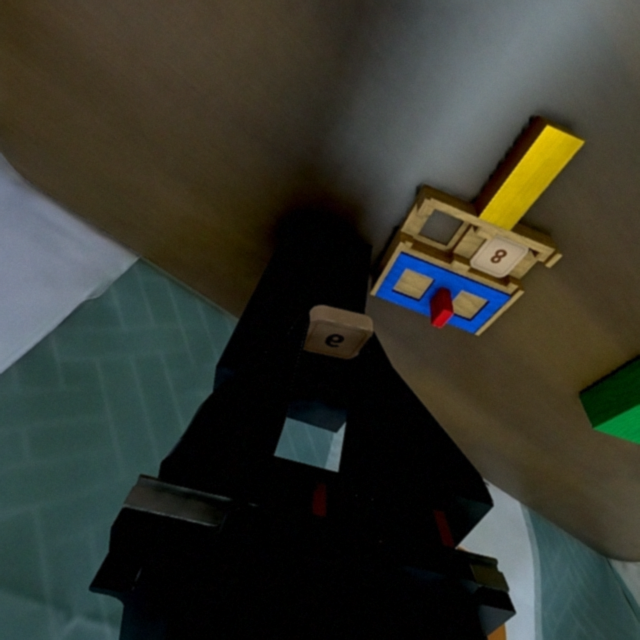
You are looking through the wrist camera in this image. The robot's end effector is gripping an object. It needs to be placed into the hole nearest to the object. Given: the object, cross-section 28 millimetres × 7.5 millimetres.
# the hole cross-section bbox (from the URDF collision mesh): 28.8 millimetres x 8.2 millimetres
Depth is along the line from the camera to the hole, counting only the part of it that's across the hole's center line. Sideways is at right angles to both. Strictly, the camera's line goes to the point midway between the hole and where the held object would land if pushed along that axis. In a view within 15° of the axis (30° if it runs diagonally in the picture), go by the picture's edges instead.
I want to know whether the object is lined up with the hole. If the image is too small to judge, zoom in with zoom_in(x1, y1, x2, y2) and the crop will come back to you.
zoom_in(270, 290, 380, 400)
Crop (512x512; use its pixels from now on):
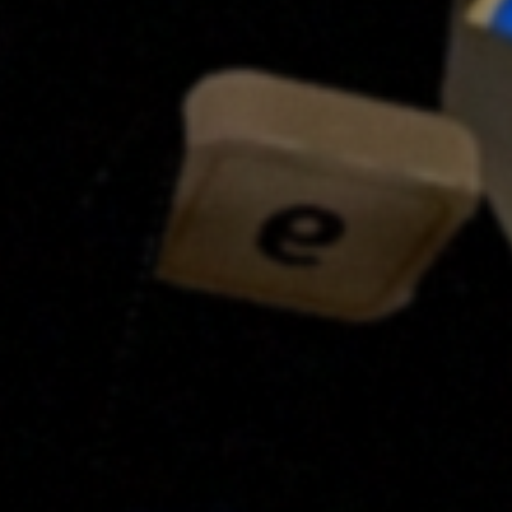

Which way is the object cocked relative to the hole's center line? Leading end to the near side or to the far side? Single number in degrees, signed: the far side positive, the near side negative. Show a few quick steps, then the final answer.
If it were straight, the object would be seen about 41° from end-on
It's seen about 34° from end-on
Its back end leans 41 - 34 = 7° to the near side, so its leading end points to the far side
Answer: +7

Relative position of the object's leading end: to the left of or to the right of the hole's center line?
Right

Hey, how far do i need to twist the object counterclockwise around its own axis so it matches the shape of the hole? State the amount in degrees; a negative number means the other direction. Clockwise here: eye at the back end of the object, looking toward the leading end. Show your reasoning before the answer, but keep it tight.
Across its leading end, its midline runs from (145, 248) to (370, 296)
Matched to the hole, that would run from (148, 234) to (369, 311)
So it's rolled about 8° counterclockwise
Answer: -8

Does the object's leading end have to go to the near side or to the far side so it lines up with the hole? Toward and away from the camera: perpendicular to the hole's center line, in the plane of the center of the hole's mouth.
Near side

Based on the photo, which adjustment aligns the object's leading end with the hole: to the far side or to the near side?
Near side

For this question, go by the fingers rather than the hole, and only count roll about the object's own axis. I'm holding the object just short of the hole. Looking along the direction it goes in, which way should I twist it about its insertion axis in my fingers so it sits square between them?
Clockwise
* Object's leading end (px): (259, 273)
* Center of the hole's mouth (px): (231, 286)
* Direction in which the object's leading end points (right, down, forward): [-0.28, 0.54, 0.79]
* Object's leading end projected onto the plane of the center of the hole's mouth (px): (254, 282)
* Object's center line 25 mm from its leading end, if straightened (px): (343, 114)
